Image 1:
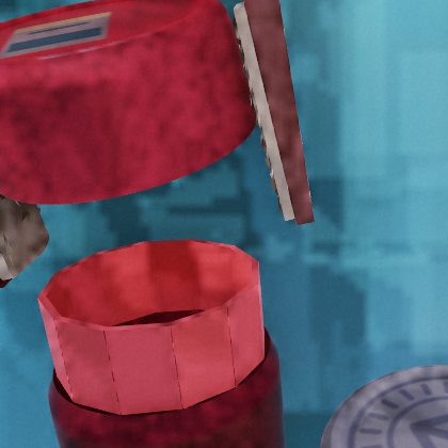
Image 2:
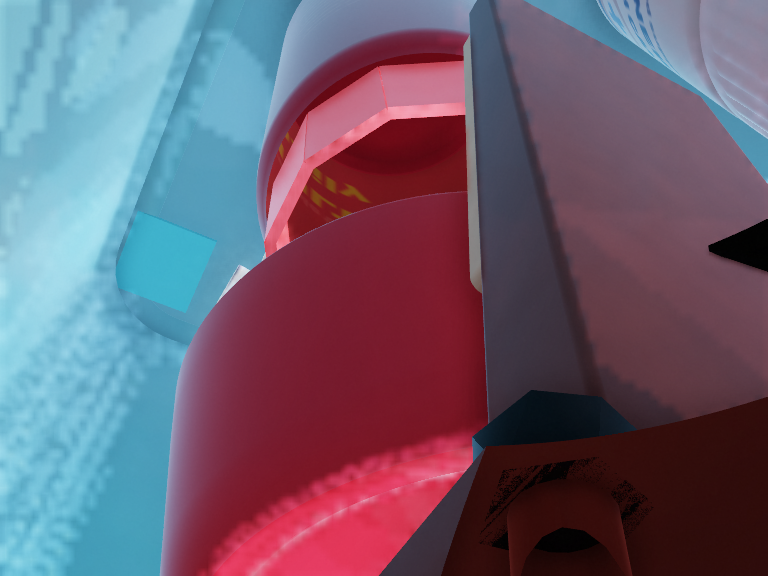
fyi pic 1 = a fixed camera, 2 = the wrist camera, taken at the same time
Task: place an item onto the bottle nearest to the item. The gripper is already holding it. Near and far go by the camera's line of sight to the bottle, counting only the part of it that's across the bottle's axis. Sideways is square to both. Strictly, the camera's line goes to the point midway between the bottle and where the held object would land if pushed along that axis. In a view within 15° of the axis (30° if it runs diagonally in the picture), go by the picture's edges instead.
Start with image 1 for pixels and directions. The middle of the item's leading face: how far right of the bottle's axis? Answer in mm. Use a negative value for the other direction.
-0.5
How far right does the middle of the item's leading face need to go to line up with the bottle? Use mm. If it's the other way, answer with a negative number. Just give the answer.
0.5
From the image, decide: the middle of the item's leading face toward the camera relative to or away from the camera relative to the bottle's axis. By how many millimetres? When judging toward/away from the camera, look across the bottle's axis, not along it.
away, 2.7 mm
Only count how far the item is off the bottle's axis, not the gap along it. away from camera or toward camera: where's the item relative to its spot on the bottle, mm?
away from camera, 2.7 mm
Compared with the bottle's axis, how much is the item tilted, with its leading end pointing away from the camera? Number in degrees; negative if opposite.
6
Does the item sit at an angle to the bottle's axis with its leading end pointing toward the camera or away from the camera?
away
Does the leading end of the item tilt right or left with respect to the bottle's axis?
right
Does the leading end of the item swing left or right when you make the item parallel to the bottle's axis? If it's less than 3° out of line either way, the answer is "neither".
left
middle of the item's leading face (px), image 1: (131, 141)
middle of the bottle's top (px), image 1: (155, 278)
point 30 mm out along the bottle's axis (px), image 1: (132, 133)
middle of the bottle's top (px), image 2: (440, 271)
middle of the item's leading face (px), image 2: (444, 407)
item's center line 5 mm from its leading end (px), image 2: (453, 449)
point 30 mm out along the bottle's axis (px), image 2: (477, 422)
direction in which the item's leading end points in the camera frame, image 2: [-0.10, -0.65, 0.75]
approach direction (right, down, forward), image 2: [-0.05, -0.47, 0.88]
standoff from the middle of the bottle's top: 27.9 mm
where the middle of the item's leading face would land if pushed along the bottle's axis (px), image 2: (417, 270)
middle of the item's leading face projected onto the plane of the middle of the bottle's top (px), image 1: (152, 273)
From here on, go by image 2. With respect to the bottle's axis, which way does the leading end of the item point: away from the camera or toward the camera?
toward
